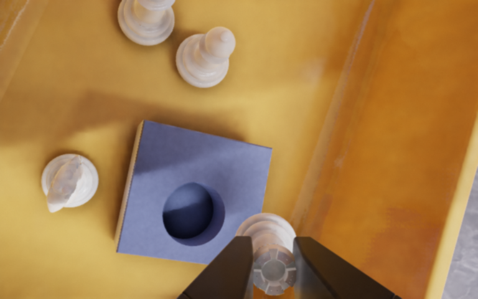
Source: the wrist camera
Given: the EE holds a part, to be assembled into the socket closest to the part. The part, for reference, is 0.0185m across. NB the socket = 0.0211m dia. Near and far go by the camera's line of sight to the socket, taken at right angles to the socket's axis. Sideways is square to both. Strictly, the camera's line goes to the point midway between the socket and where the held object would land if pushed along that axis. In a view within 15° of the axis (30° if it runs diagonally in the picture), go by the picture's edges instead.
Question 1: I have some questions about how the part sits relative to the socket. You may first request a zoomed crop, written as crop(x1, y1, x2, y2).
crop(160, 9, 450, 299)
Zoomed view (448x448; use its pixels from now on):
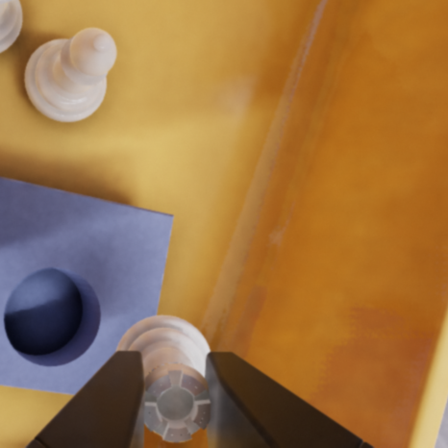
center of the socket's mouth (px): (53, 316)
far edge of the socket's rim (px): (96, 335)
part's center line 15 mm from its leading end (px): (169, 383)
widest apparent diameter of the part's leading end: 96 px
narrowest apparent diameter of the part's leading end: 95 px
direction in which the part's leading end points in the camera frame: [-0.02, -0.03, 1.00]

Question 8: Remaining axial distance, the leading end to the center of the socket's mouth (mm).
Can't tell exactly when looking along the axis: about 9 to 24 mm. A side view would settle it.
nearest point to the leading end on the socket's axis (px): (77, 327)
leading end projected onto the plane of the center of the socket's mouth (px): (128, 346)
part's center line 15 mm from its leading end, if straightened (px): (194, 375)

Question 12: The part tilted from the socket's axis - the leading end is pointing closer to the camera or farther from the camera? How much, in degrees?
13.4° farther

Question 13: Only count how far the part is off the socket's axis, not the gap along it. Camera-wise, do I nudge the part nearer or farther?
nearer

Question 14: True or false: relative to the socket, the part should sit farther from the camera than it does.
False

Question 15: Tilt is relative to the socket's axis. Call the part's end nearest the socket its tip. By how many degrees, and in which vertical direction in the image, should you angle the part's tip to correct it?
11.0° down

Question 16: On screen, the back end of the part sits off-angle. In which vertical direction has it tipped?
Down
